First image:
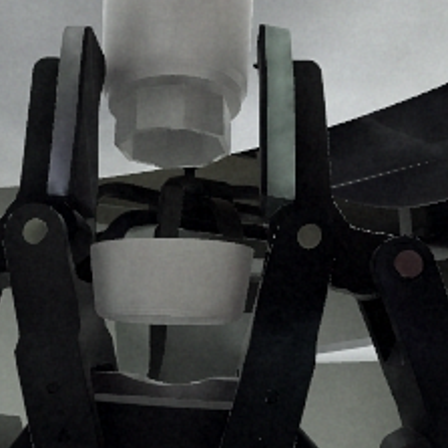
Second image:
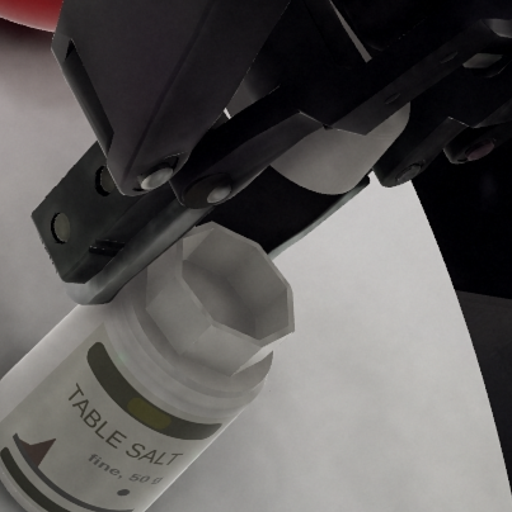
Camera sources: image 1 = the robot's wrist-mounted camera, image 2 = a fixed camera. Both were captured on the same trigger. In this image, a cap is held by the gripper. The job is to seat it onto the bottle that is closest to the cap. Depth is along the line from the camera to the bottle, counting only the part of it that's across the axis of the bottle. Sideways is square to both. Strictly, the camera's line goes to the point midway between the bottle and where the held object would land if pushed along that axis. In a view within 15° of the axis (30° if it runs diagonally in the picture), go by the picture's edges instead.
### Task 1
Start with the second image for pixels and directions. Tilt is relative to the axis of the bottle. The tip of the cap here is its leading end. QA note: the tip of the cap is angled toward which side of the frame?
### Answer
Left
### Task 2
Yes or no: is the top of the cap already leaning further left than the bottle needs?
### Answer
no
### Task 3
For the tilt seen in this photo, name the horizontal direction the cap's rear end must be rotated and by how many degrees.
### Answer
Left, 4°
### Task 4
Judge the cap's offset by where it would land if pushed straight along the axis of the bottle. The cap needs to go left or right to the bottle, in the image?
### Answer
Right
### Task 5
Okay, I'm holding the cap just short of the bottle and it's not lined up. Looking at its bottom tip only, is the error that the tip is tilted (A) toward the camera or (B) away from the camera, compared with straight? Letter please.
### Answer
B
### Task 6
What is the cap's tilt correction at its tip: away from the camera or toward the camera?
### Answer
The tip needs 2° toward the camera.
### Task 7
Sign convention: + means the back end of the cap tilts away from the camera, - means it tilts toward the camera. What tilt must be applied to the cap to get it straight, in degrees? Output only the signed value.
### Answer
+2
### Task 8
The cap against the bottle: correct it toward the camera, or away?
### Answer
toward the camera
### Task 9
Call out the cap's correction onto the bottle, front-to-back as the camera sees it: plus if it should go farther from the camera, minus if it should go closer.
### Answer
-8.2 mm
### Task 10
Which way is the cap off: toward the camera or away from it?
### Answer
Away from the camera, 8.2 mm.
